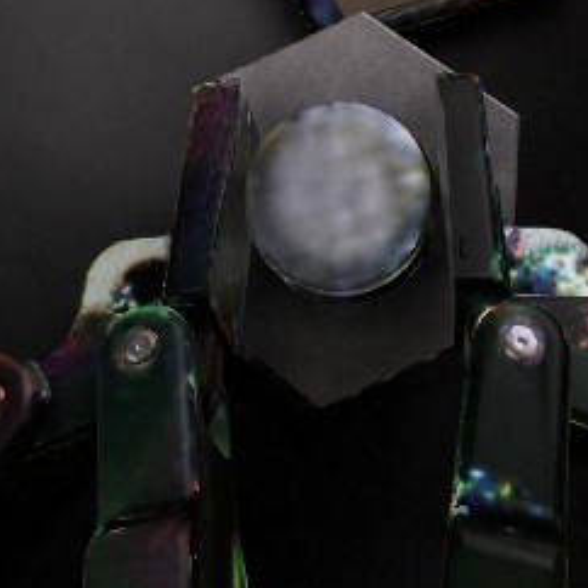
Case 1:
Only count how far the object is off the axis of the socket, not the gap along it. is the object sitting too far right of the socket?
yes

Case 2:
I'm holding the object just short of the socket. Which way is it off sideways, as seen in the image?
Right.

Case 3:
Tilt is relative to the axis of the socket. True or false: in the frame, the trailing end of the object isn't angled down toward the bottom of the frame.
True

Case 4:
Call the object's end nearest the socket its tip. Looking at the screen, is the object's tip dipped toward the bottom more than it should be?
Yes

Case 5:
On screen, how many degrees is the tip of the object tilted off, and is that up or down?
3.6°, down

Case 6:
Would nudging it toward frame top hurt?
No

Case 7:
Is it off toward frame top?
No

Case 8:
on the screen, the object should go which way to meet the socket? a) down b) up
b
